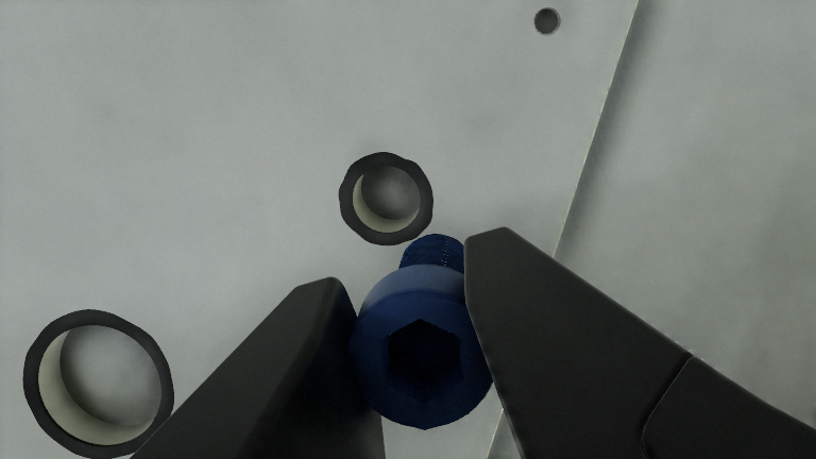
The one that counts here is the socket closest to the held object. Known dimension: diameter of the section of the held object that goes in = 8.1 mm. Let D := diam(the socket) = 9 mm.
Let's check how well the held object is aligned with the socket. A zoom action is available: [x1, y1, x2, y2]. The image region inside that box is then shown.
[320, 90, 650, 420]
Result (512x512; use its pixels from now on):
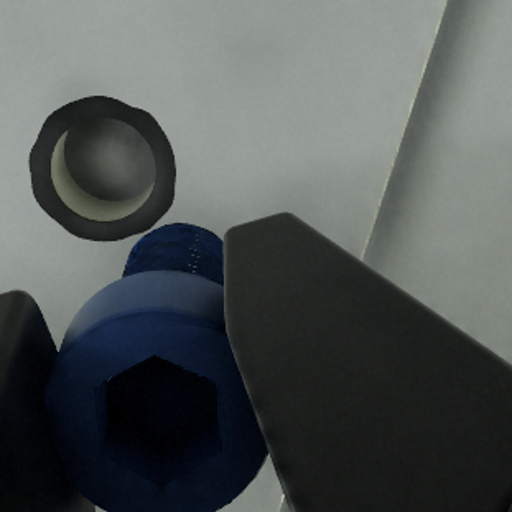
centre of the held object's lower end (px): (180, 275)
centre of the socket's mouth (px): (102, 170)
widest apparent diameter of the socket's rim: 107 px
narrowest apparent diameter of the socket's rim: 103 px
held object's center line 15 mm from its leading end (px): (170, 343)
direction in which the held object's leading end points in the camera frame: [0.07, -0.24, 0.97]
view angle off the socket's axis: 12°
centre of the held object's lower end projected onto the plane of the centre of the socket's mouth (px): (193, 216)
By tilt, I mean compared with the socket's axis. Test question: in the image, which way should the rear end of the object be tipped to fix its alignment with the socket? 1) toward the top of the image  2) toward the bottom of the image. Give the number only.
1
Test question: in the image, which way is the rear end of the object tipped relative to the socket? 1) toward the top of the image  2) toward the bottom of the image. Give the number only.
2
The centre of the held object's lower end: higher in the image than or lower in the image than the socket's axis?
lower
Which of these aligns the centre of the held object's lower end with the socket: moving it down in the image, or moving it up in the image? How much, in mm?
4 mm up
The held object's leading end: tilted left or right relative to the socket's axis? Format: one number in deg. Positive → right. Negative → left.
-1
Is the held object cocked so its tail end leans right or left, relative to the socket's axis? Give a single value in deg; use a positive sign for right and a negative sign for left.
+1
